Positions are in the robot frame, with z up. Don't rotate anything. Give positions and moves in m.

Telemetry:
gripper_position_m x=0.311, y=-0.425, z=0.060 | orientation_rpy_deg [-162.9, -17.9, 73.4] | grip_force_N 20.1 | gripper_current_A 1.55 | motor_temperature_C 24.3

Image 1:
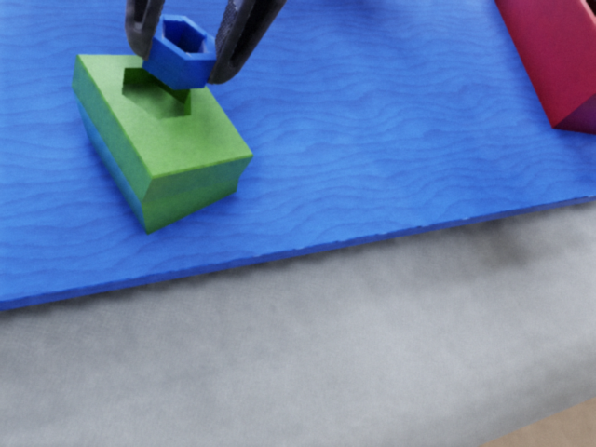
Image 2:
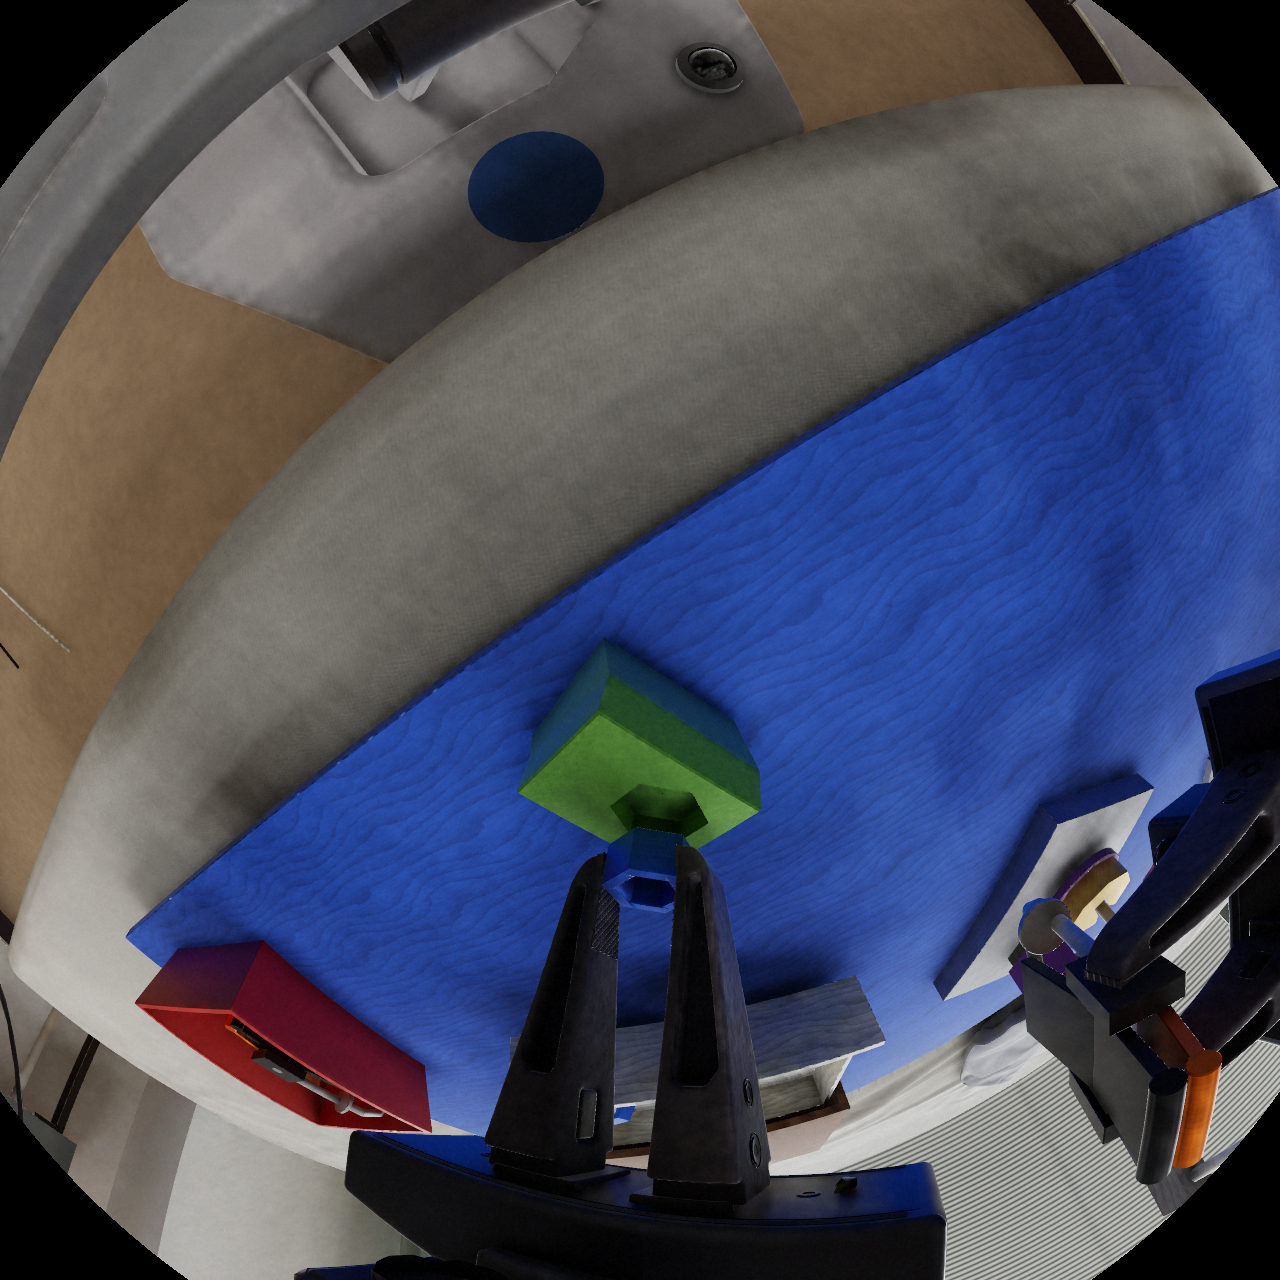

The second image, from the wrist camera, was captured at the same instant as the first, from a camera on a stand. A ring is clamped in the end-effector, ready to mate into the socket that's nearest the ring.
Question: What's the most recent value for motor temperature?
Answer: 24.3 C

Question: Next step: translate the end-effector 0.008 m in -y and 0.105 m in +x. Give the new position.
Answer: x=0.416, y=-0.433, z=0.060
